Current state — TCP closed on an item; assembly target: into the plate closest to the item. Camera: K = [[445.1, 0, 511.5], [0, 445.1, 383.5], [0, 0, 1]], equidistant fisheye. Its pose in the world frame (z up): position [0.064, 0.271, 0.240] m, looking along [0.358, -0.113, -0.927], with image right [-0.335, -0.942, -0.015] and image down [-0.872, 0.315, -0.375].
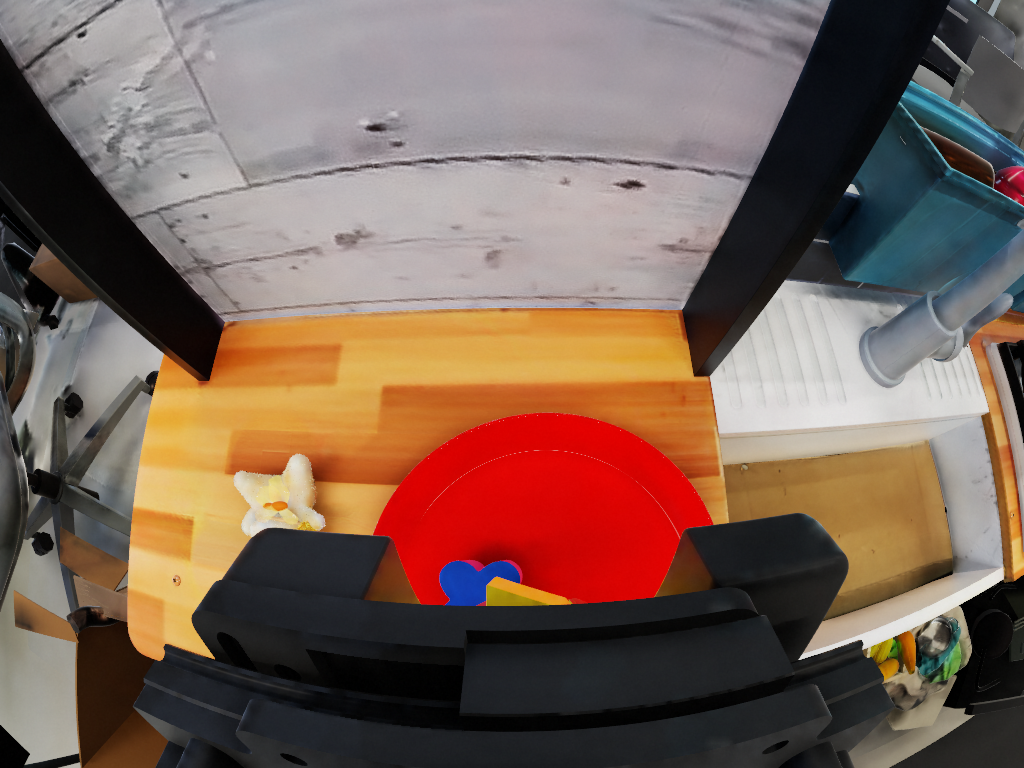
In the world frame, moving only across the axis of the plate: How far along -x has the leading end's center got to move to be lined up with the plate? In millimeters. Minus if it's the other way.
-9.7

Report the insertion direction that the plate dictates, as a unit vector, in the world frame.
[0.00, 0.00, -1.00]

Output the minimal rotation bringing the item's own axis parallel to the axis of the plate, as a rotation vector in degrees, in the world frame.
[1, 1, 0]

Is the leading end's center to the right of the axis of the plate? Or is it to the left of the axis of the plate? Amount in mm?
9.4 mm left

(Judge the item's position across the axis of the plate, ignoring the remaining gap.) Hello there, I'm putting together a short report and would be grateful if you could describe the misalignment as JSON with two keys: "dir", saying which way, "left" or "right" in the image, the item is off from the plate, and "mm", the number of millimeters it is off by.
{"dir": "left", "mm": 9.4}

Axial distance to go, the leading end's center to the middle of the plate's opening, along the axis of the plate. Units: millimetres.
Hard to tell from nearly end-on: probably 37 to 60 mm. A look from the side would help.
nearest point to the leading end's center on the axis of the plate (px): [556, 601]
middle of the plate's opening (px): [548, 592]
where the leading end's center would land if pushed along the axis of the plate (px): [529, 619]
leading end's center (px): [531, 635]

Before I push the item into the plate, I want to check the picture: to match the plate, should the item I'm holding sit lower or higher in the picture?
higher

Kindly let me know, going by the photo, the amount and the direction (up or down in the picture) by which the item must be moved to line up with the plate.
Up, 13.6 mm
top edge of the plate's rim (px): [545, 415]
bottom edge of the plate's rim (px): [547, 757]
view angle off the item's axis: 11 degrees
